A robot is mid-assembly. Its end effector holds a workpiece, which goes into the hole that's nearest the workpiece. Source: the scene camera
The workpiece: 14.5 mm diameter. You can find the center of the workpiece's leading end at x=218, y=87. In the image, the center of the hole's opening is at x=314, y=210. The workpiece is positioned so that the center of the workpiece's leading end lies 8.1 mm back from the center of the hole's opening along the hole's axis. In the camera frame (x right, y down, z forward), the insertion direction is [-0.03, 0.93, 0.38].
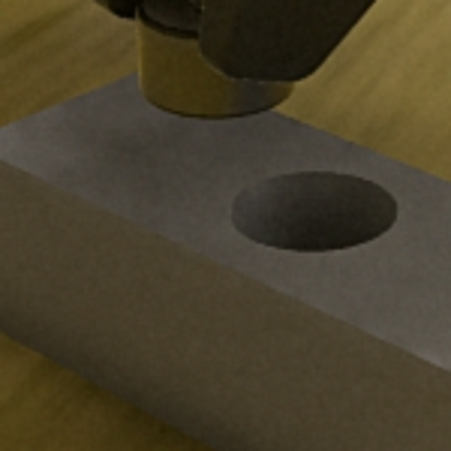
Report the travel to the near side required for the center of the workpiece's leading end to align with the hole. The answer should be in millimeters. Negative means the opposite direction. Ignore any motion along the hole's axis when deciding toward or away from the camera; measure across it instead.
9.5
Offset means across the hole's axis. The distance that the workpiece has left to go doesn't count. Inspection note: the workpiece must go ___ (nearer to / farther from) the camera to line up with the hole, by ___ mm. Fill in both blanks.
Nearer to, 9.5 mm
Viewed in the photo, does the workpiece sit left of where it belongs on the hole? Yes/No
Yes
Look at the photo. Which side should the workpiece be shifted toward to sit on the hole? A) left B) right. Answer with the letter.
B
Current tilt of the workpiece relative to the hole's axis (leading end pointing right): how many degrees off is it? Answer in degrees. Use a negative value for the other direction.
0
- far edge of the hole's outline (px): x=311, y=171
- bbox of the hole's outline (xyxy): [229, 171, 398, 251]
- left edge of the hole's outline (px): x=229, y=212
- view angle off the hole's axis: 62 degrees
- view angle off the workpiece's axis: 64 degrees
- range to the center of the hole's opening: 19.2 cm
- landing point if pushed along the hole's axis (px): x=220, y=164
